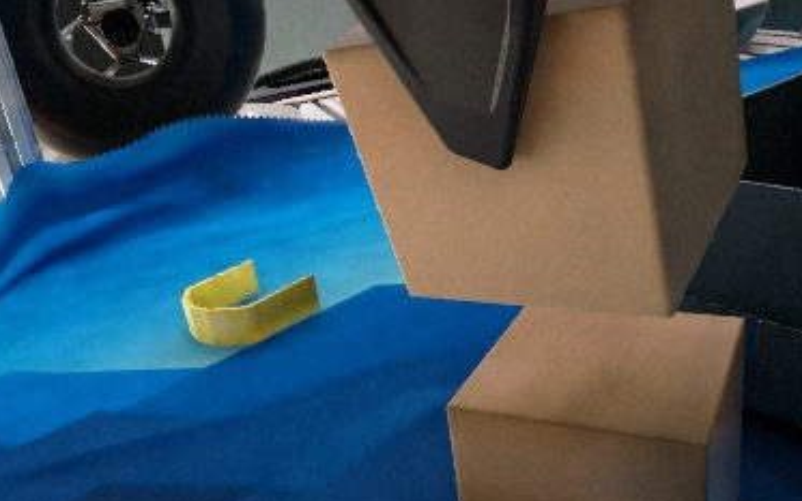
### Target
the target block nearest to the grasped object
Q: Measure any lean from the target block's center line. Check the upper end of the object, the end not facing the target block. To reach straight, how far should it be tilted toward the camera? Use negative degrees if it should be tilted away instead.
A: -10°
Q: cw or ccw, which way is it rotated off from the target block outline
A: cw
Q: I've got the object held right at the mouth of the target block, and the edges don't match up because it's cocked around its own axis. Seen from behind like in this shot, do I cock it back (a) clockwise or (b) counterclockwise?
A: b
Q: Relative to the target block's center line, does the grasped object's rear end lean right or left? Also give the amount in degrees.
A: Left, 8°
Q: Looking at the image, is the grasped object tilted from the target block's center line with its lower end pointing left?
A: No
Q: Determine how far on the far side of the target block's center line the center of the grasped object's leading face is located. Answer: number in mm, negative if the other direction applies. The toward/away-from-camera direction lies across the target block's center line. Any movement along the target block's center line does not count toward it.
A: -1
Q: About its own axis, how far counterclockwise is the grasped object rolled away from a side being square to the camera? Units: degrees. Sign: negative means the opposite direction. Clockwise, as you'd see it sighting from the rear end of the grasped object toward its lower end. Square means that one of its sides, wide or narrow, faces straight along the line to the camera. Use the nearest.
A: -27
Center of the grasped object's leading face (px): [578, 231]
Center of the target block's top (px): [601, 359]
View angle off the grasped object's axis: 60°
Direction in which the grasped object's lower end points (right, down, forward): [0.32, 0.79, 0.51]
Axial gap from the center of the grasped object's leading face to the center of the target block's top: 35 mm
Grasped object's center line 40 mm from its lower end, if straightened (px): [568, 53]
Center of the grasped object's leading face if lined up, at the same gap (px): [595, 227]
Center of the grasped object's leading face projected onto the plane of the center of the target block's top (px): [585, 362]
